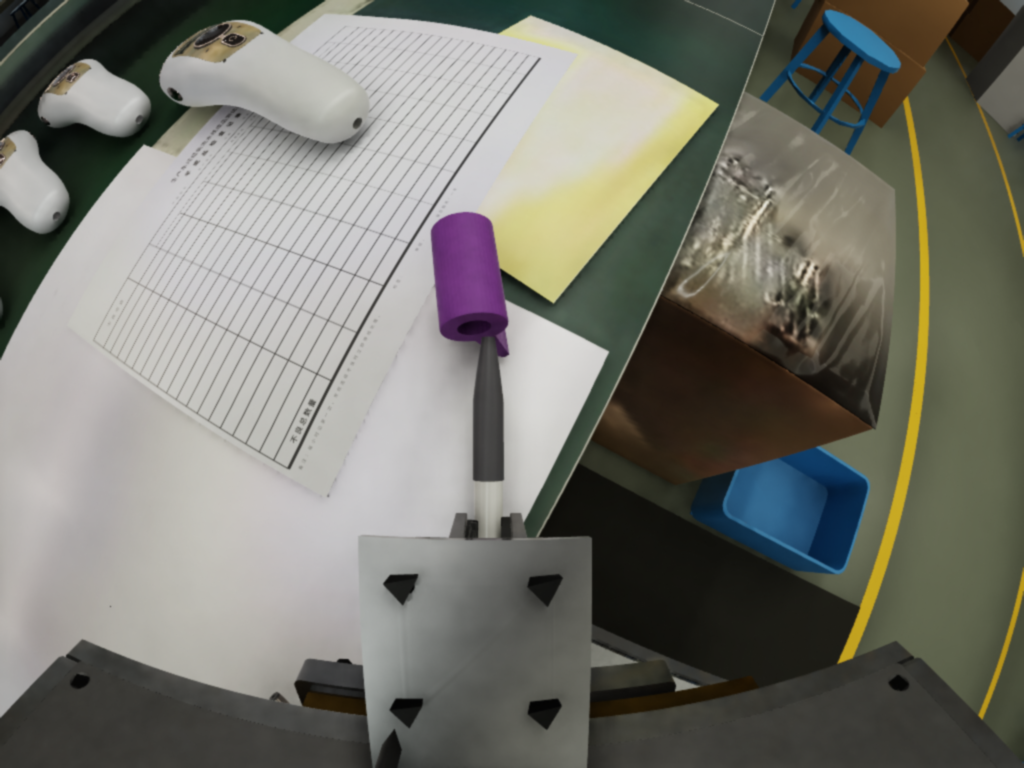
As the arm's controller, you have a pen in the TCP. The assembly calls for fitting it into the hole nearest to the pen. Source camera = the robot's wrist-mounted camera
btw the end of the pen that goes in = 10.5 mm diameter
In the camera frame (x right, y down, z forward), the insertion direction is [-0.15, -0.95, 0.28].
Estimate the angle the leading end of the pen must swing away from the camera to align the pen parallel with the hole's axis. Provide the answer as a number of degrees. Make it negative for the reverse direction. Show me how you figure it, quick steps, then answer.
If it were straight, the pen would be seen about 67° from end-on
It's seen about 79° from end-on
Its tail end leans 79 - 67 = 12° away from the camera, so its leading end points toward the camera
Final answer: 12
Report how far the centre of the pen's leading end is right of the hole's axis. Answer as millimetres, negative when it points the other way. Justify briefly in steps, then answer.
Leading end at (488, 336), hole at (474, 327)
Gap along the axis ≈ 3.1 mm
Pushed straight in, it lands at (487, 328)
Its miss has a component of 12.7 px right
Scale that way ≈ 2.89 px/mm
Offset = 12.7 / 2.89 = 4.4 mm
Final answer: 4.4
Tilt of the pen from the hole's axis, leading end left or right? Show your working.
Leading end at (488, 336)
50 mm back along its center line: (488, 482)
If it were straight, that would be at (509, 481)
The difference has a component of 21.6 px left
At about 3.04 px/mm, that's 21.6 / 3.04 = 7.1 mm
Its tail end leans asin(7.1 / 50) = 8° that way, so its leading end points right
Final answer: right
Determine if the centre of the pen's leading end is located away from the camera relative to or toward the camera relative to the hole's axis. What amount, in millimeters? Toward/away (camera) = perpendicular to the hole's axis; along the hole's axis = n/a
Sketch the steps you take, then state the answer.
Leading end at (488, 336), hole at (474, 327)
Gap along the axis ≈ 3.1 mm
Pushed straight in, it lands at (487, 328)
Its miss has a component of 2.5 px away from the camera
Scale that way ≈ 1.16 px/mm
Offset = 2.5 / 1.16 = 2.2 mm
Final answer: away, 2.2 mm
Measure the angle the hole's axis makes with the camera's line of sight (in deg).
66°
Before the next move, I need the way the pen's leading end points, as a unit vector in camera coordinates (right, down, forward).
[0.00, -1.00, 0.08]
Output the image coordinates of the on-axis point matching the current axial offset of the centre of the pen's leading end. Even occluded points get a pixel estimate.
(475, 336)
